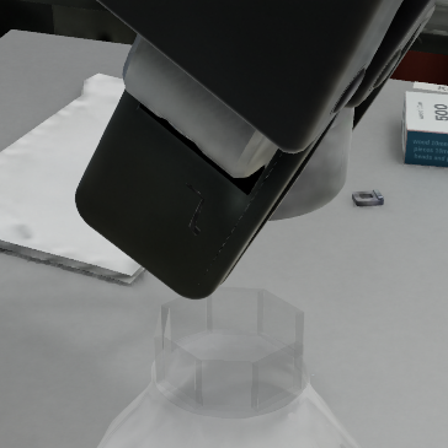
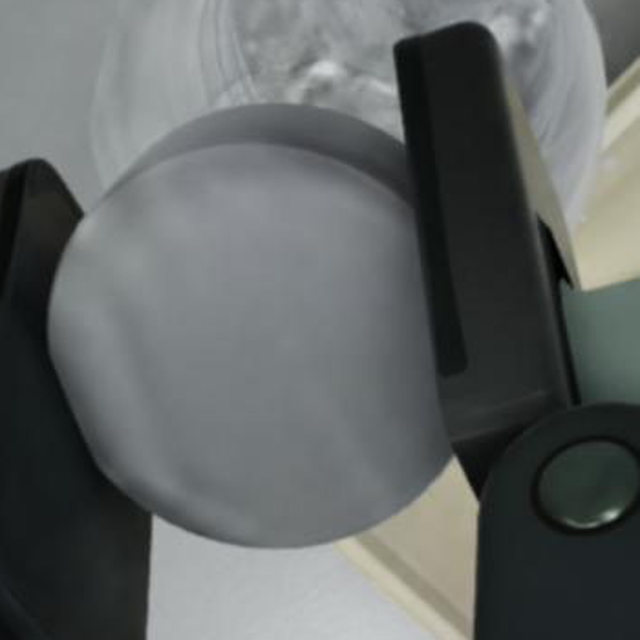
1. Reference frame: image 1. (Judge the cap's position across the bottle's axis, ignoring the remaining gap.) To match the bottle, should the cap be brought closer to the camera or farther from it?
Closer
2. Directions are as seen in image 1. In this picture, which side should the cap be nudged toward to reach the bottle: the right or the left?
It should be nudged toward the left.
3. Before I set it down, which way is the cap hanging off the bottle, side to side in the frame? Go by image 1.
Right
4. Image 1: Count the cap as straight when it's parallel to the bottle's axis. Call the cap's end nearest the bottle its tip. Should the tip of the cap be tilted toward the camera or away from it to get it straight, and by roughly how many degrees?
Toward the camera, 3°
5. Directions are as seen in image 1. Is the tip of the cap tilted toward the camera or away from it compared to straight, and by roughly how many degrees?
Away from the camera, 3°
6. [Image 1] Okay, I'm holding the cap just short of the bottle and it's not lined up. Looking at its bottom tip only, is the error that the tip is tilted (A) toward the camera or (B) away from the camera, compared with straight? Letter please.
B
